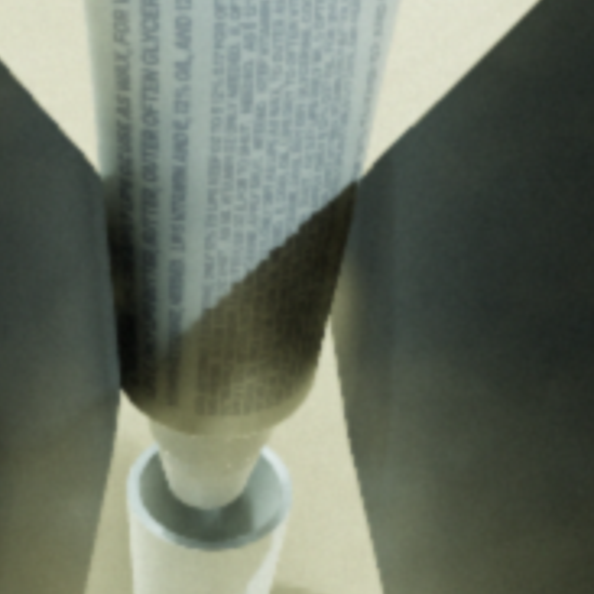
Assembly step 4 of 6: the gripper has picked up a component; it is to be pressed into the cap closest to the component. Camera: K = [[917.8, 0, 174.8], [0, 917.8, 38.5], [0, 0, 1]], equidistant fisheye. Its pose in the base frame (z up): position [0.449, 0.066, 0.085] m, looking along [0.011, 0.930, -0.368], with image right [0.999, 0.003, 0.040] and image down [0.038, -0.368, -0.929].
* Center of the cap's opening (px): [210, 486]
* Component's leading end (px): [206, 481]
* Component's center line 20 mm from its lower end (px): [220, 325]
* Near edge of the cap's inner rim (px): [205, 541]
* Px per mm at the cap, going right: 11.1
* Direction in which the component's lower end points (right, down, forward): [-0.03, 0.90, 0.44]
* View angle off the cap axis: 40.6°
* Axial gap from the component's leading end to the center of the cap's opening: 0.09 cm
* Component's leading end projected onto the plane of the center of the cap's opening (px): [205, 488]
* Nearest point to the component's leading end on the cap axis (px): [211, 480]

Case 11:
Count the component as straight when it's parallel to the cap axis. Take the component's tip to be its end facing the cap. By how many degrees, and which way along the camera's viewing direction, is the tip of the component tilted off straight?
4.3° away from the camera

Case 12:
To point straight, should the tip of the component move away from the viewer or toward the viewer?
toward

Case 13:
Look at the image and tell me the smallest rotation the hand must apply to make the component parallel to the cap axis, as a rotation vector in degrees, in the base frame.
[-4, 0, 0]

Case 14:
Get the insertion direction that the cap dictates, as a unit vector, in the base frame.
[0.00, 0.00, -1.00]

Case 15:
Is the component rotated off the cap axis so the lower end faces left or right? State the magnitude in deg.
0.0°
